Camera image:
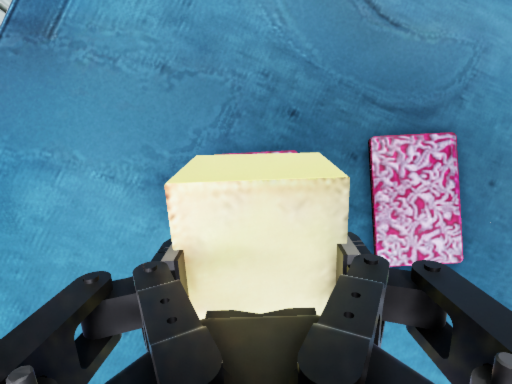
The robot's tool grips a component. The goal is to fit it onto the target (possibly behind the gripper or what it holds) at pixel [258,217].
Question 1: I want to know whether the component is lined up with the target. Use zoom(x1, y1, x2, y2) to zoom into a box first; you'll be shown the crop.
zoom(170, 60, 460, 350)
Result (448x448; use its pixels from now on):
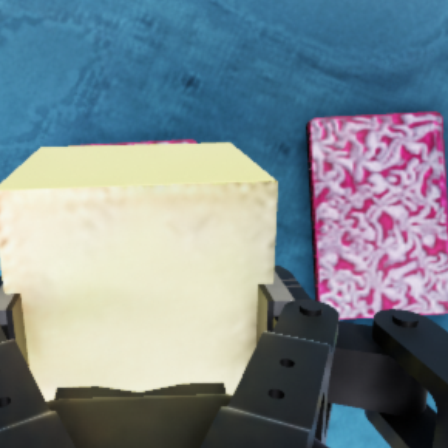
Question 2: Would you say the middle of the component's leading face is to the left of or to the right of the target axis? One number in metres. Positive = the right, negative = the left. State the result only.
0.0008
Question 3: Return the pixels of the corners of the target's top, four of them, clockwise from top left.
(64, 145), (199, 139), (209, 342), (73, 349)
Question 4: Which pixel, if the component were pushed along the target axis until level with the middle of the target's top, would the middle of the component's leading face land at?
(138, 235)
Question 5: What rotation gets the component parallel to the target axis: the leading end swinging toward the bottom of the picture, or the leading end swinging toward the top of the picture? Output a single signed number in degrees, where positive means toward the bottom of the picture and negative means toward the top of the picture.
16
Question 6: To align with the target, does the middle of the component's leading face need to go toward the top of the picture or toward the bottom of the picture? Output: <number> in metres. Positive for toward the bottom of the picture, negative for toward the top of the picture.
0.0039
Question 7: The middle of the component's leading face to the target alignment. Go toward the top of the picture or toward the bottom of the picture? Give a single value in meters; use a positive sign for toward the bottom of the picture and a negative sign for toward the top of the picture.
0.0039
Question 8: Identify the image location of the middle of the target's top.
(136, 243)
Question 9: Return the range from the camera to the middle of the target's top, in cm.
21.1 cm
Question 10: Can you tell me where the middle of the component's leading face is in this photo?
(139, 237)
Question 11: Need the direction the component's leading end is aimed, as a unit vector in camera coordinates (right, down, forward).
[0.00, -0.28, 0.96]
